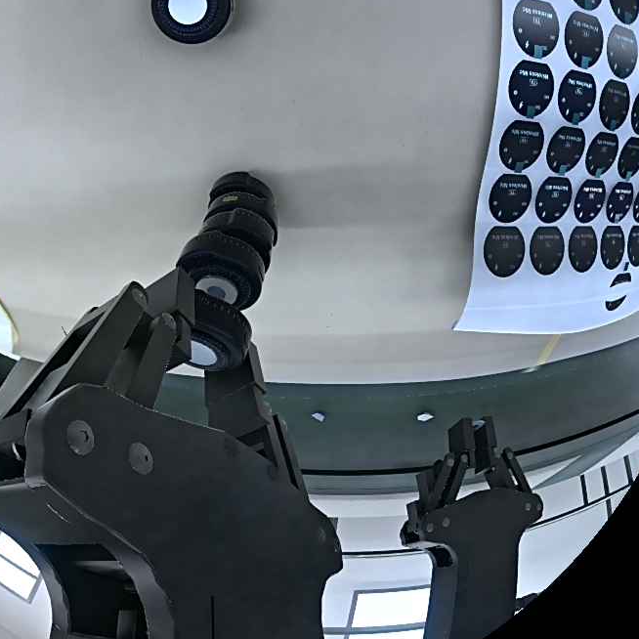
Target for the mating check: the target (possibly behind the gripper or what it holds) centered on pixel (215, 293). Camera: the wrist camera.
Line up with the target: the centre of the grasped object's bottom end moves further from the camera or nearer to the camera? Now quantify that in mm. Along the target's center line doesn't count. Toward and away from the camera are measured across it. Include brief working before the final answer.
Leading end at [206, 320], target at [215, 293]
Gap along the axis ≈ 10.7 mm
Pushed straight on, it lands at [214, 296]
Its miss has a component of 3.2 px further from the camera
Scale that way ≈ 1.92 px/mm
Offset = 3.2 / 1.92 = 1.7 mm
Answer: Nearer, 1.7 mm
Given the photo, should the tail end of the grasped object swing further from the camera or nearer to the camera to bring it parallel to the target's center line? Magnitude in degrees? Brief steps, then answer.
Leading end at [206, 320]
10 mm back along its center line: [195, 345]
If it were straight, that would be at [198, 345]
The difference has a component of 1.1 px further from the camera
At about 1.73 px/mm, that's 1.1 / 1.73 = 0.6 mm
Its tail end leans asin(0.6 / 10) = 3° that way, so its leading end points nearer to the camera
Answer: Nearer, 3°
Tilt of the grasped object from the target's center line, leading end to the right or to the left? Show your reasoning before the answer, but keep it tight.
Leading end at [206, 320]
10 mm back along its center line: [195, 345]
If it were straight, that would be at [198, 345]
The difference has a component of 2.5 px to the left
At about 3.32 px/mm, that's 2.5 / 3.32 = 0.8 mm
Its tail end leans asin(0.8 / 10) = 5° that way, so its leading end points to the right
Answer: Right
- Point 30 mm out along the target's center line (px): [191, 368]
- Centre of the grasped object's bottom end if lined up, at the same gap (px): [208, 317]
